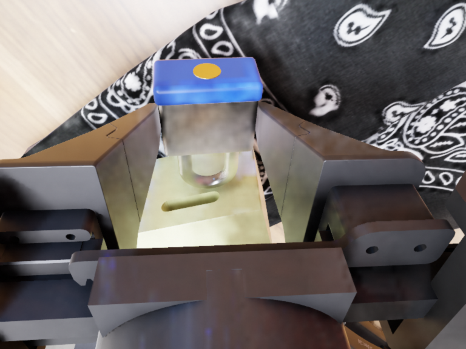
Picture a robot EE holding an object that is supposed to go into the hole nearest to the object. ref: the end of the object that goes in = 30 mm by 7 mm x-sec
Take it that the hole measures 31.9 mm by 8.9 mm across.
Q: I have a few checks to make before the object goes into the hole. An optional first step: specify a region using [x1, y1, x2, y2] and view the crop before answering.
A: [130, 10, 370, 250]
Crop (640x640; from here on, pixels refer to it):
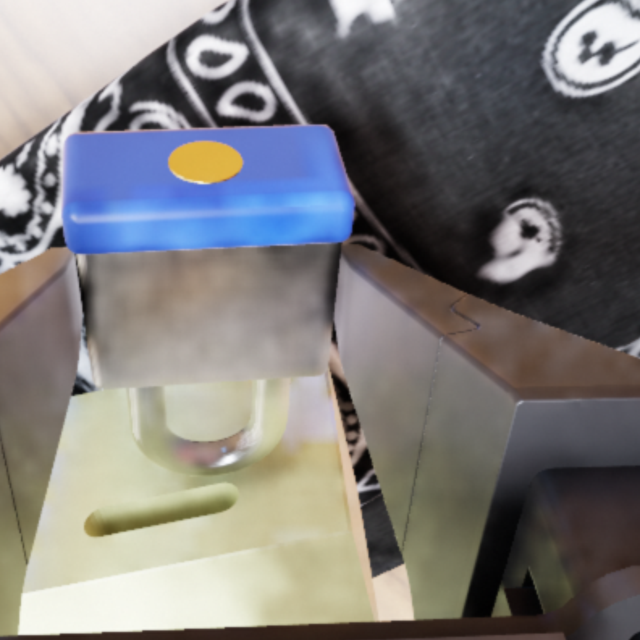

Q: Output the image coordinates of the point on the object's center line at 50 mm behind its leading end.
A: (207, 273)

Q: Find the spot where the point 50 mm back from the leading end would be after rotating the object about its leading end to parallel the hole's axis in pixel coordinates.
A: (132, 249)

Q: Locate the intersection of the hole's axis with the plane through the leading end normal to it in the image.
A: (157, 501)

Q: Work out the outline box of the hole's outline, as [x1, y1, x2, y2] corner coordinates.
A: [83, 482, 238, 537]

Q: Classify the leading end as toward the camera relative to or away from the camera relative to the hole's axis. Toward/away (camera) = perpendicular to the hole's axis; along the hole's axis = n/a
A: Away

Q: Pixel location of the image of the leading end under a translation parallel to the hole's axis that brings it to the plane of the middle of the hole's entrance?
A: (212, 478)

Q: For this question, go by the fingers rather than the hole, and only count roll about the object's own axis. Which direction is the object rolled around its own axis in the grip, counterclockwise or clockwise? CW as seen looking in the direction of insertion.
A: Counterclockwise

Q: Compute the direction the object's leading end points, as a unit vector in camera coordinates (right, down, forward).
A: [-0.04, 0.67, 0.74]

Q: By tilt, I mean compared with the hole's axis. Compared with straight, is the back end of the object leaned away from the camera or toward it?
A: Toward the camera

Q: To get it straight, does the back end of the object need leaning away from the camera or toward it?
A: Away from the camera

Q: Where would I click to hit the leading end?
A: (210, 470)

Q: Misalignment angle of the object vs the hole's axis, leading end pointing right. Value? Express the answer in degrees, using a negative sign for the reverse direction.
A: -11

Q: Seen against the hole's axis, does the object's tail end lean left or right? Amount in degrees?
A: Right, 11°

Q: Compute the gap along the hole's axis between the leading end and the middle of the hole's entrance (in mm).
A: 2.2 mm

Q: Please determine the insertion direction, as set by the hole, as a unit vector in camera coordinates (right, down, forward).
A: [0.22, 0.77, 0.60]

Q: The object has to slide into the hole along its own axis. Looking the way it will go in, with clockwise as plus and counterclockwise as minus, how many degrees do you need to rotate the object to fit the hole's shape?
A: +4°

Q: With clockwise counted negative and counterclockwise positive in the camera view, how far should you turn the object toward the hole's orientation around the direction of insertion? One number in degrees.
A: -4°
